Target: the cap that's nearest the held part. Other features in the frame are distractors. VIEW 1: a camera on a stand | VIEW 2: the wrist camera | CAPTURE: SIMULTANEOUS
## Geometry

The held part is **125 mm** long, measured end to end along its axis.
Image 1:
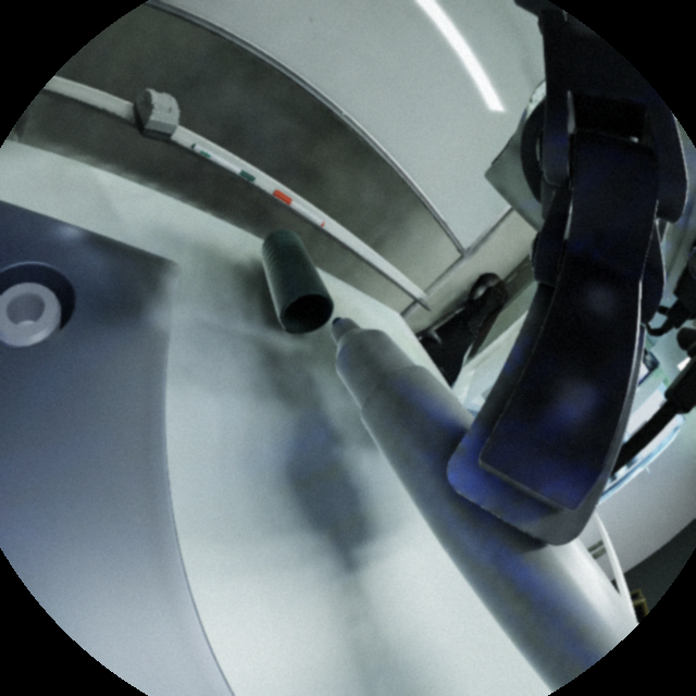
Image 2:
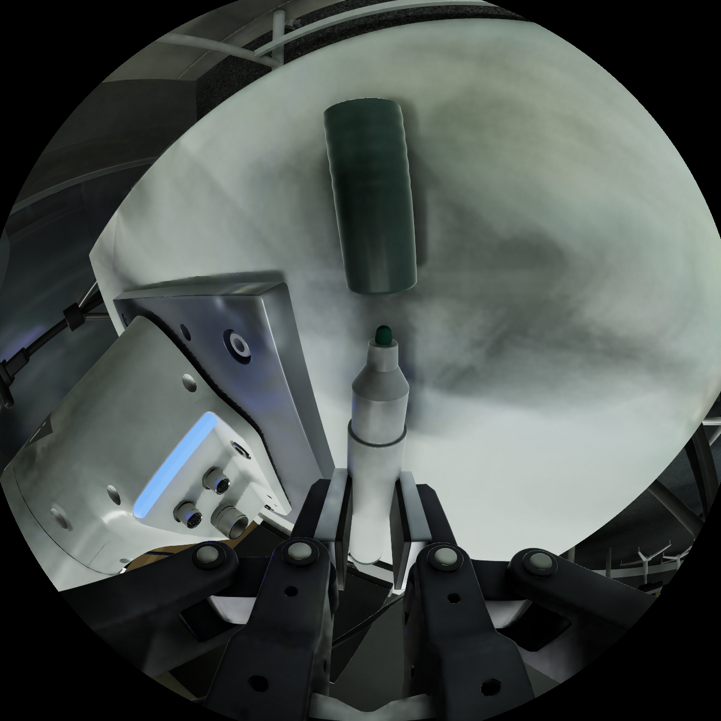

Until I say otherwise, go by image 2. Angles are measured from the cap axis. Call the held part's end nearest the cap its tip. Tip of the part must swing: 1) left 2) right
1
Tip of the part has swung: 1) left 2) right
2
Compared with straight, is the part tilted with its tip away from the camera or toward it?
It's tilted with its tip away from the camera.
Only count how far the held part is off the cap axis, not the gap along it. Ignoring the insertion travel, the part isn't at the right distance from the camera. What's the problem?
It's too close to the camera.
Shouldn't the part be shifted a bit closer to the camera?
No
